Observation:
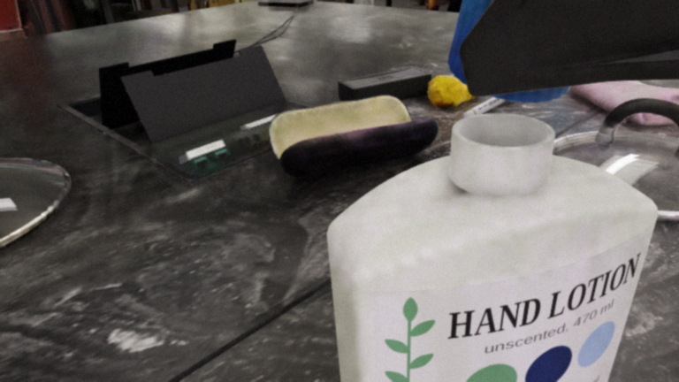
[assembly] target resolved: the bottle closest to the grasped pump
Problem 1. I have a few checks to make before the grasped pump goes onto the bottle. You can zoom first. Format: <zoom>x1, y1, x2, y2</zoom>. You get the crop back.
<zoom>410, 20, 590, 200</zoom>
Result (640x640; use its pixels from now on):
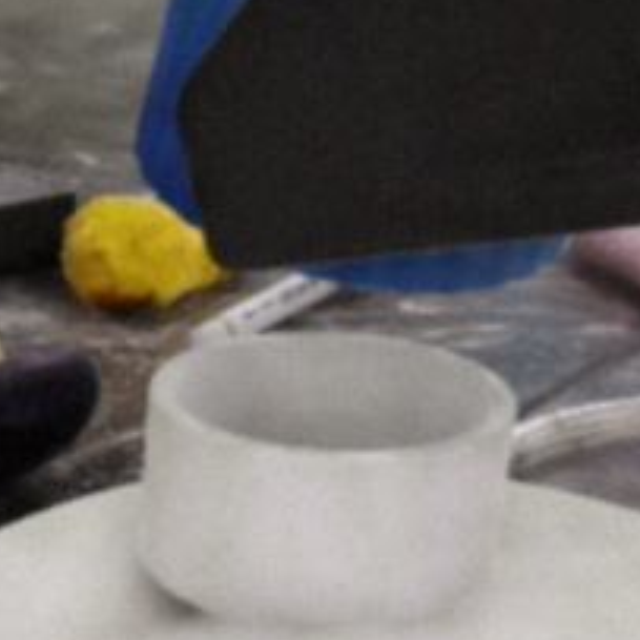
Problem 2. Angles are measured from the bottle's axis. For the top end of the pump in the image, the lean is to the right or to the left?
right
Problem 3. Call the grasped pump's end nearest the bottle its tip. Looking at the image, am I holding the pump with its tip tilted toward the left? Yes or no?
Yes
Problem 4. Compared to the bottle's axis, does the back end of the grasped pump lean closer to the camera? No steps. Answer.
Yes
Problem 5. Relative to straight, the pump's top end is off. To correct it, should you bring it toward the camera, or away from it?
away
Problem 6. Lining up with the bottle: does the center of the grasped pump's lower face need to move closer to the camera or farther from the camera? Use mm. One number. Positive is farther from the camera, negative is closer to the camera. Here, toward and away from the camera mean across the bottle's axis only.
+1.8
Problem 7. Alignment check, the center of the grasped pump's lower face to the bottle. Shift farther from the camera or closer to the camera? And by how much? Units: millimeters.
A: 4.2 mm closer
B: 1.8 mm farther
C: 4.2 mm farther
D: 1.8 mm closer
B
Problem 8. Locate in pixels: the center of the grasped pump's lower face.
(347, 186)
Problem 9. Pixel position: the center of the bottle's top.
(328, 388)
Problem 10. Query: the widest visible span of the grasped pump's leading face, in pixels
447 px
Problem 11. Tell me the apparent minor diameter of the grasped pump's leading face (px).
189 px
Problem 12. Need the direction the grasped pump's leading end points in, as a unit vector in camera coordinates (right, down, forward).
[-0.07, 0.76, 0.65]
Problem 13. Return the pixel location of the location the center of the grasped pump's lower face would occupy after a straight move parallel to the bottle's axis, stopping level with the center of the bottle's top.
(325, 397)
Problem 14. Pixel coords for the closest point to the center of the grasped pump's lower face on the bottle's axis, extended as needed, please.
(351, 180)
